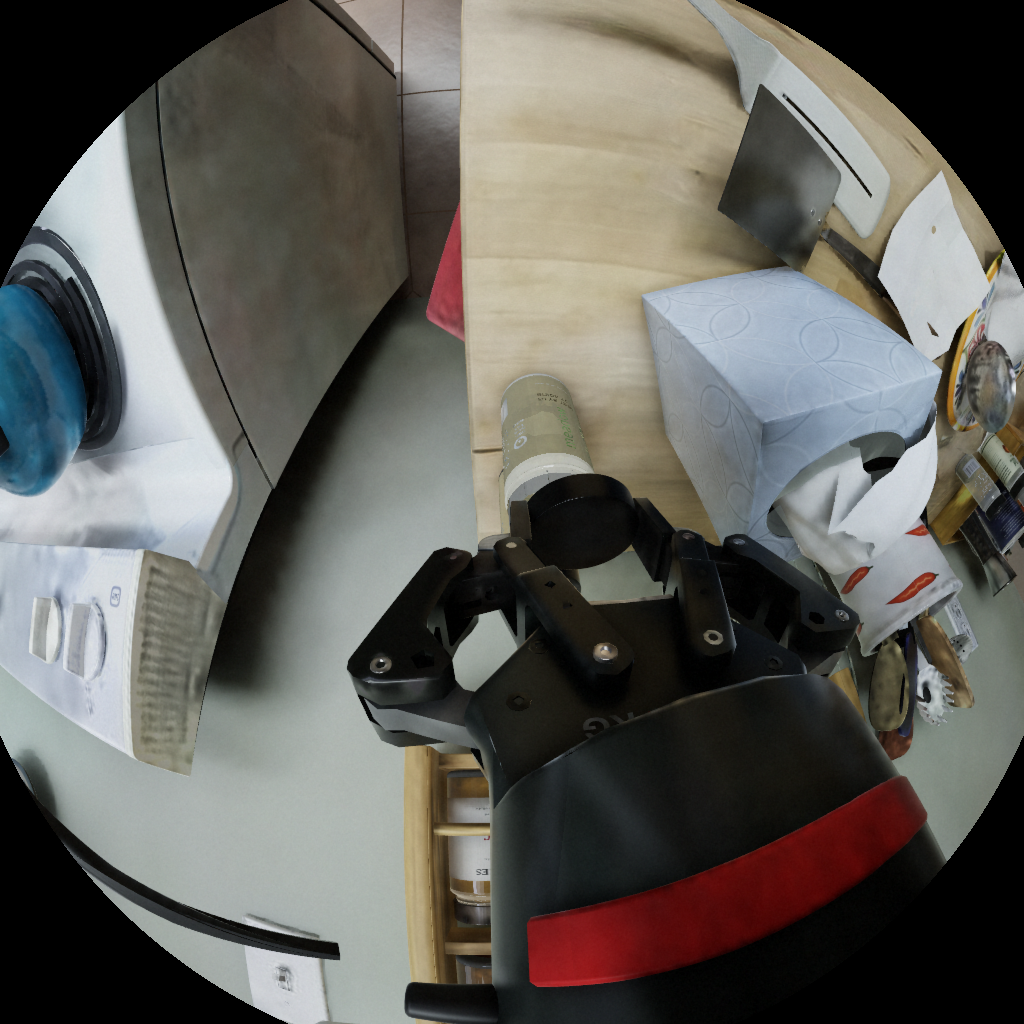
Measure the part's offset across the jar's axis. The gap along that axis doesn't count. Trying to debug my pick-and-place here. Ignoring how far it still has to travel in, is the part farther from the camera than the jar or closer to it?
Closer

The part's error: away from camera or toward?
Toward the camera.

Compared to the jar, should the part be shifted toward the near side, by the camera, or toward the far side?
Toward the far side, 6.0 mm.

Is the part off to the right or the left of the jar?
It's off to the right.
